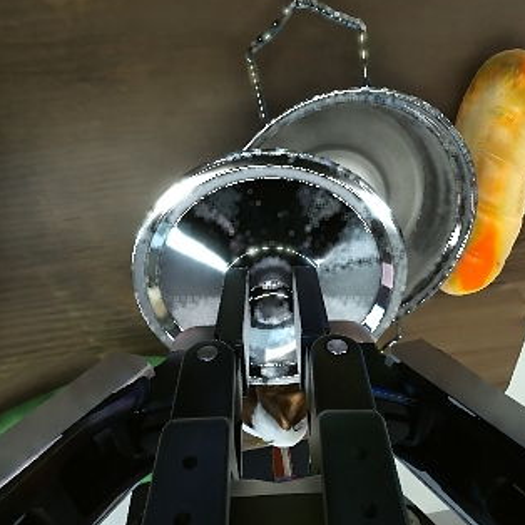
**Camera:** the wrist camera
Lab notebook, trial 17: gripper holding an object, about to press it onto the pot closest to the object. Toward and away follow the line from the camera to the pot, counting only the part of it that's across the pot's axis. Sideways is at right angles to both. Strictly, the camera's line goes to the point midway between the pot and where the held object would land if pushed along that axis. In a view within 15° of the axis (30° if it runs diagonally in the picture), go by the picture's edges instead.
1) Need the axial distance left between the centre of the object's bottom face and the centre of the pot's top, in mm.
6.8
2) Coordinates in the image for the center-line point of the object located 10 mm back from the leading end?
[272, 301]
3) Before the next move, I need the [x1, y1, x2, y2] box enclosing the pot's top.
[214, 85, 478, 340]
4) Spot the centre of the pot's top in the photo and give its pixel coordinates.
[348, 238]
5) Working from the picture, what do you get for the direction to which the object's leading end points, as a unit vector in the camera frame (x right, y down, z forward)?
[-0.06, -0.57, 0.82]
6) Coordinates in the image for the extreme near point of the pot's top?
[306, 98]
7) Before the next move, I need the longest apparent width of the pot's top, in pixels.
279
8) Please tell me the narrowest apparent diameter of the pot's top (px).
236
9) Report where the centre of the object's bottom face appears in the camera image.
[272, 286]
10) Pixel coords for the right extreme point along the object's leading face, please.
[384, 247]
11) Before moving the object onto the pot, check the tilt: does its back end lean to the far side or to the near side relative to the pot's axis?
Near side
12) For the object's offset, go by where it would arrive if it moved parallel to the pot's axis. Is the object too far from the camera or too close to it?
Too far from the camera, by 2.8 mm.
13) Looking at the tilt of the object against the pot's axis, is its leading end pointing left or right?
Right
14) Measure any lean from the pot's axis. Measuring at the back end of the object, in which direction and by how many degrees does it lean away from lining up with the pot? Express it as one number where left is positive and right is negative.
+5°
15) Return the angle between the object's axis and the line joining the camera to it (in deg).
33
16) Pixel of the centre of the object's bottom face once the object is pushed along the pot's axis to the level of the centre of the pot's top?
[270, 276]
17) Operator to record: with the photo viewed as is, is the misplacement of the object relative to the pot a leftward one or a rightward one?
Leftward
